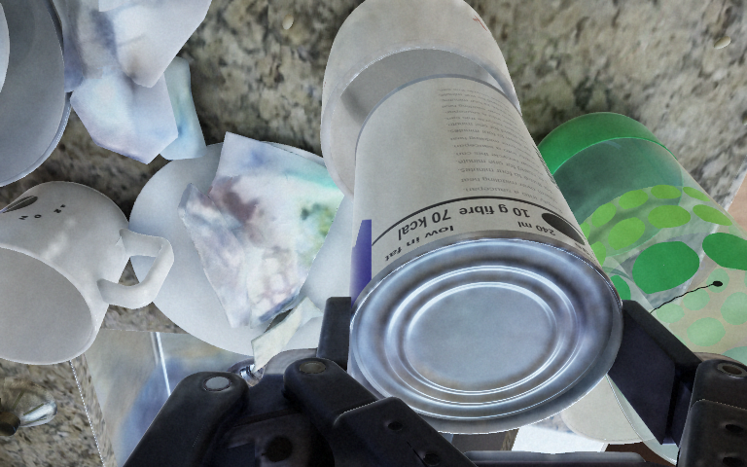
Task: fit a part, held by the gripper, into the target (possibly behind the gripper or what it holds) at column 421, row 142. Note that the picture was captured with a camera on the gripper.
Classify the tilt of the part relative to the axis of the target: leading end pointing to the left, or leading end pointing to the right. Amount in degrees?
left, 1°
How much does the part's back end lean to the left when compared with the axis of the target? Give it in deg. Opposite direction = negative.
-1
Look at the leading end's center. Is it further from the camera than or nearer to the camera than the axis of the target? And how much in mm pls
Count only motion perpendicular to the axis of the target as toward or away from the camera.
further, 6 mm
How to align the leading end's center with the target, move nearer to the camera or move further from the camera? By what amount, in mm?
nearer, 6 mm
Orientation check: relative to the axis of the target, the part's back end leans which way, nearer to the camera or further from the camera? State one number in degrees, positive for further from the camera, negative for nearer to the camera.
+1
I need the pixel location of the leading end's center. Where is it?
[441, 158]
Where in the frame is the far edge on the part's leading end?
[452, 227]
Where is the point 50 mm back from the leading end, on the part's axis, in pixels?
[455, 221]
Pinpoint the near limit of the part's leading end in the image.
[428, 75]
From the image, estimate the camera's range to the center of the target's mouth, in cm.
25.1 cm
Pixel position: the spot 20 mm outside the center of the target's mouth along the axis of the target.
[424, 163]
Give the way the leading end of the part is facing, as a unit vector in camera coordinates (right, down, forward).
[0.00, -0.57, 0.82]
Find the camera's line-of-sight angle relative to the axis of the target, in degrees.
25°
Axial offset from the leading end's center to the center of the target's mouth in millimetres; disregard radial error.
6 mm
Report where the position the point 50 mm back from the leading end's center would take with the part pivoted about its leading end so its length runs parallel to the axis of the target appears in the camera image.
[453, 220]
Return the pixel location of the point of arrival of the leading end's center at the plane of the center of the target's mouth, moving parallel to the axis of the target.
[439, 151]
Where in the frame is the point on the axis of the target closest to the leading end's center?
[422, 148]
